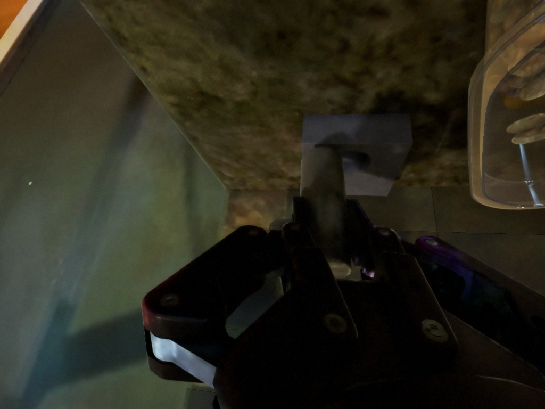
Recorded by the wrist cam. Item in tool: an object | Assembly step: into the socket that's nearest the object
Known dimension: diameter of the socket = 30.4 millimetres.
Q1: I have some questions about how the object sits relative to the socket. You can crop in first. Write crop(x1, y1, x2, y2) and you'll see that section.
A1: crop(240, 80, 440, 280)
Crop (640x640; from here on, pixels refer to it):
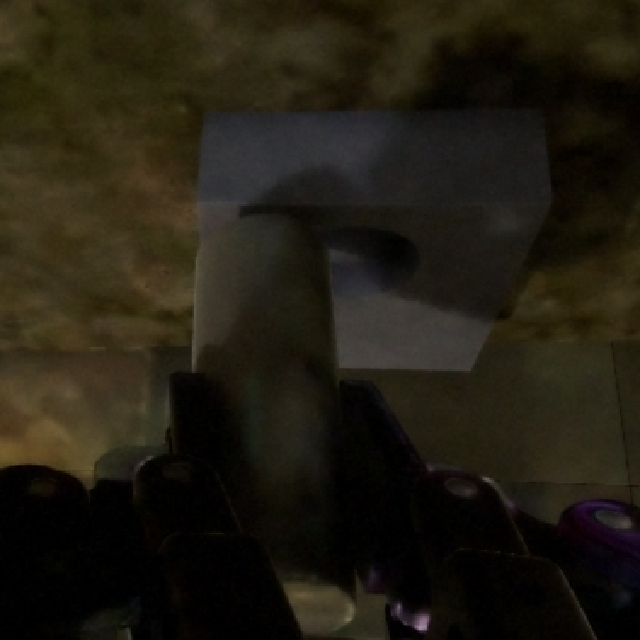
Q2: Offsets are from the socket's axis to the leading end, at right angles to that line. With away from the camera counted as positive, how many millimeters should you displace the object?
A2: 20.6 mm
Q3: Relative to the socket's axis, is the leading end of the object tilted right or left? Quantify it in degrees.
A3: 3° left
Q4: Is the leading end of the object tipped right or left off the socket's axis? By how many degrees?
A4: 3° left
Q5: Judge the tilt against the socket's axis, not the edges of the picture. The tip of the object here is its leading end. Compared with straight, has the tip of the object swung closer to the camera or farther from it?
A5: farther
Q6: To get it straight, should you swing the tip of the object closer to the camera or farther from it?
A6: closer
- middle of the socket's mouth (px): (351, 264)
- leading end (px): (262, 260)
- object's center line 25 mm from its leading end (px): (264, 354)
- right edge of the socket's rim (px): (420, 263)
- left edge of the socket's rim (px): (283, 265)
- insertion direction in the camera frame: [0.10, -0.91, 0.40]
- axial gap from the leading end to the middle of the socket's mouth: 11.9 mm
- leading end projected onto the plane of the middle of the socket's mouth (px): (264, 213)
